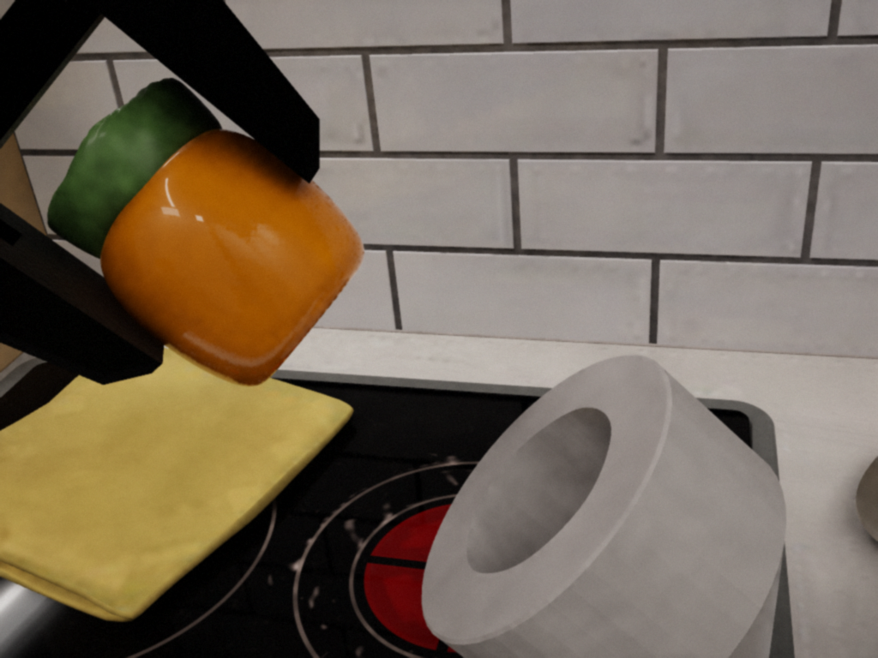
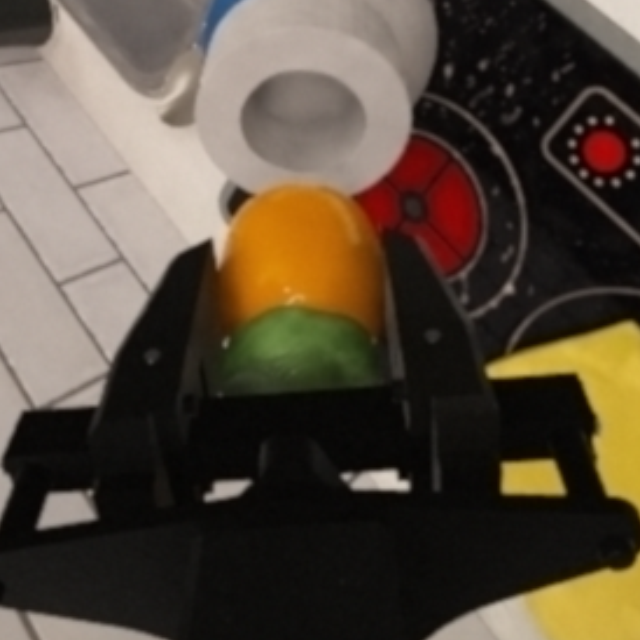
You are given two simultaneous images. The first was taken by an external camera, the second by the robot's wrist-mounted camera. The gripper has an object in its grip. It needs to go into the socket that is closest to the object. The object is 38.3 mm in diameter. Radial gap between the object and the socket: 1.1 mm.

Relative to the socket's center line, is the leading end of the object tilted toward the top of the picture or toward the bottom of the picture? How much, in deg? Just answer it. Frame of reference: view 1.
Down, 1°

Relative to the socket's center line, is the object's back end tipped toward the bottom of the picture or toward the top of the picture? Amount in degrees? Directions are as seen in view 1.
Up, 1°

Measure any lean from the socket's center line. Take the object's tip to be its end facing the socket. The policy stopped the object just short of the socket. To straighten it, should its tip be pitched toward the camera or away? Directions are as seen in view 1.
Its tip should be pitched away from the camera.

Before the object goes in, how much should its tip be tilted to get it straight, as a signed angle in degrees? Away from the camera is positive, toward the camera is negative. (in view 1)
+8°

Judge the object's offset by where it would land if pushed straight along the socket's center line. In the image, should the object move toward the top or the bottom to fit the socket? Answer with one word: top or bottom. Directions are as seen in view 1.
top

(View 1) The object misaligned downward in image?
Yes

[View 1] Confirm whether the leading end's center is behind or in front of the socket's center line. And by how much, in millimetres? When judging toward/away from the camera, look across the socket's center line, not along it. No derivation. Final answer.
In front, 9.6 mm

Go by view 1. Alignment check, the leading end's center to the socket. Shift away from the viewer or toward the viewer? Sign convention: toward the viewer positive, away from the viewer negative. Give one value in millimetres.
-9.6
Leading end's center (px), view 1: (314, 326)
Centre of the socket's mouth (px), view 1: (535, 487)
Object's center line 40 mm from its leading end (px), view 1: (137, 174)
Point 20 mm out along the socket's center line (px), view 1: (462, 427)
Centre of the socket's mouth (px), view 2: (303, 123)
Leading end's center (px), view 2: (302, 218)
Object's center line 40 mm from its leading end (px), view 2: (301, 366)
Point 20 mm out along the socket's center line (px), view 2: (301, 161)
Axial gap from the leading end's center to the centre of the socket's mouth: 56.3 mm
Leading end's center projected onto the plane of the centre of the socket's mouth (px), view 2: (306, 97)
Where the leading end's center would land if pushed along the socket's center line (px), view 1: (541, 513)

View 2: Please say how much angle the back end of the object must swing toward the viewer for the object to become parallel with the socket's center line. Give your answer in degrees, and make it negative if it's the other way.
8

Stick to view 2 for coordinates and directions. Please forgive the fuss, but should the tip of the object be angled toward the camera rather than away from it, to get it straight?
No
